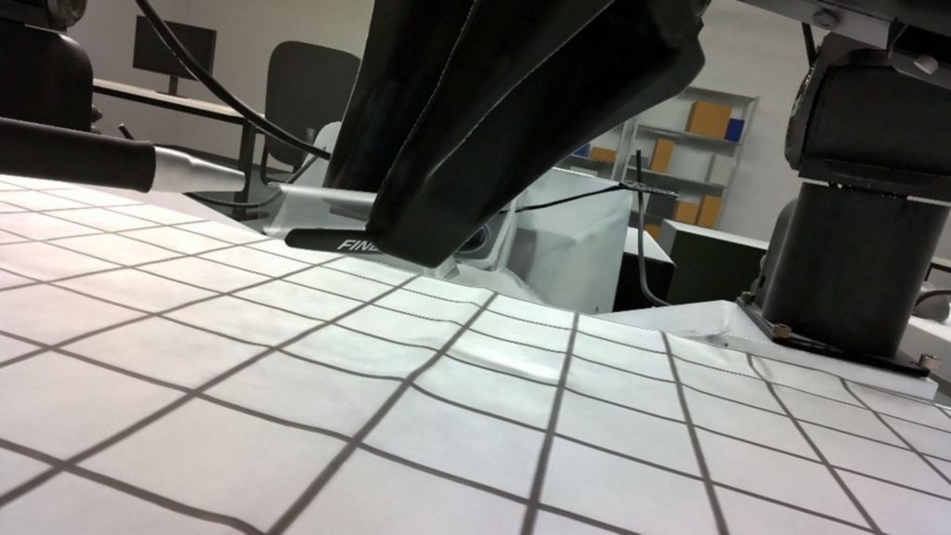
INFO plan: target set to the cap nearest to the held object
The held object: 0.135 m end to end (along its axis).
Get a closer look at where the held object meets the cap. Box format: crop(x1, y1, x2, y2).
crop(50, 20, 300, 270)
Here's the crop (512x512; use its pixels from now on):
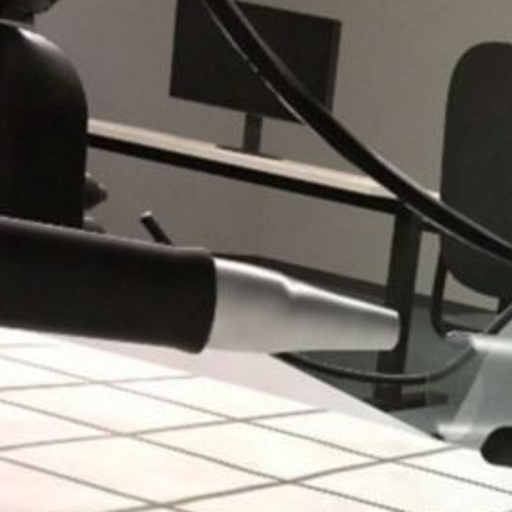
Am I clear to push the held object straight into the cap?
Not yet. Swing the held object's back end 3 degrees down in the image and 10 degrees closer to the camera, pivoting on its leading end. Move the held object 4.6 mm down in the image and 6.6 mm closer to the camera. Then push it straight in.
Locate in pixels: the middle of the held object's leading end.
(395, 330)
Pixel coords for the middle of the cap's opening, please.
(454, 386)
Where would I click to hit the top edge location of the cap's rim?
(456, 335)
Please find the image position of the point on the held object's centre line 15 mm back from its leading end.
(208, 303)
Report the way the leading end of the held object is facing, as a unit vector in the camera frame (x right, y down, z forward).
[0.77, 0.05, 0.64]
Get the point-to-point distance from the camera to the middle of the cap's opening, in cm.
11.2 cm
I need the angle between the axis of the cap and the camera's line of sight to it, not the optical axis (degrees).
60
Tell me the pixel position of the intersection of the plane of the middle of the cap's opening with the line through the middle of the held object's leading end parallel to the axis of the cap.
(418, 332)
